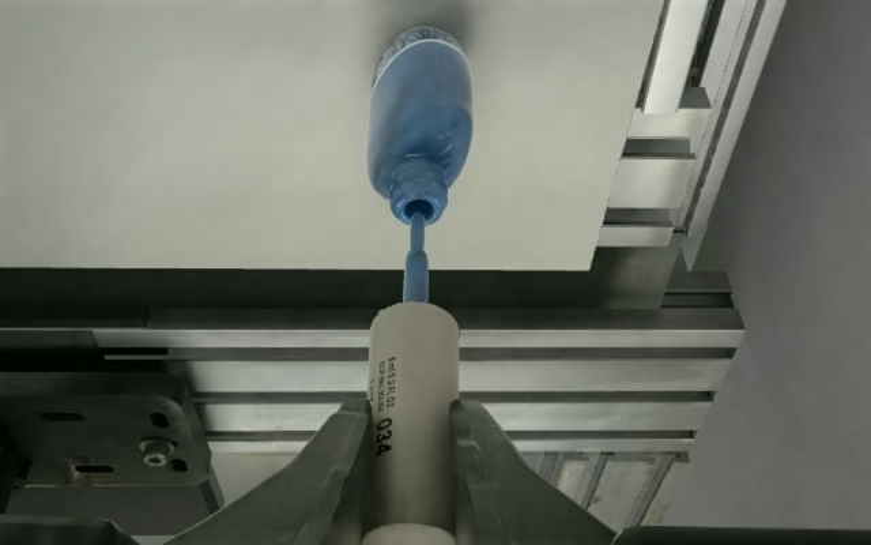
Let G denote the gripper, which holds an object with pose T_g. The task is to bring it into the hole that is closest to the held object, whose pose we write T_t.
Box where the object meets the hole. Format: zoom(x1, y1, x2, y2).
zoom(360, 190, 500, 330)
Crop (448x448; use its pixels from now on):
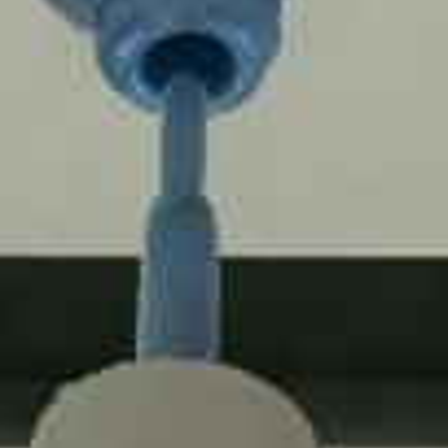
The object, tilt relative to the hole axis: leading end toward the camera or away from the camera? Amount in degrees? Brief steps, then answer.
If it were straight, the object would be seen about 44° from end-on
It's seen about 40° from end-on
Its rear end leans 44 - 40 = 4° toward the camera, so its leading end points away from the camera
Final answer: 4 degrees away
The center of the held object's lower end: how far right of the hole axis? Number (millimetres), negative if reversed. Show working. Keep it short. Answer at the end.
Leading end at [185, 76], hole at [188, 67]
Gap along the axis ≈ 1.0 mm
Pushed straight in, it lands at [185, 65]
Its miss has a component of 3.3 px left
Scale that way ≈ 14.84 px/mm
Offset = 3.3 / 14.84 = 0.2 mm
Final answer: -0.2
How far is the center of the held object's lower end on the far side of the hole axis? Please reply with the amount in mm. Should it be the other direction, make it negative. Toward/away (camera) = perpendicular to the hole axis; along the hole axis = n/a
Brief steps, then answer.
Leading end at [185, 76], hole at [188, 67]
Gap along the axis ≈ 1.0 mm
Pushed straight in, it lands at [185, 65]
Its miss has a component of 1.9 px toward the camera
Scale that way ≈ 10.55 px/mm
Offset = 1.9 / 10.55 = 0.2 mm
Final answer: -0.2
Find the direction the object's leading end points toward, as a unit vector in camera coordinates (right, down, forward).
[0.00, -0.70, 0.71]
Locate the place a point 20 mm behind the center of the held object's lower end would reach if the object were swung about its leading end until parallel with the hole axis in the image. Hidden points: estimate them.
[184, 299]
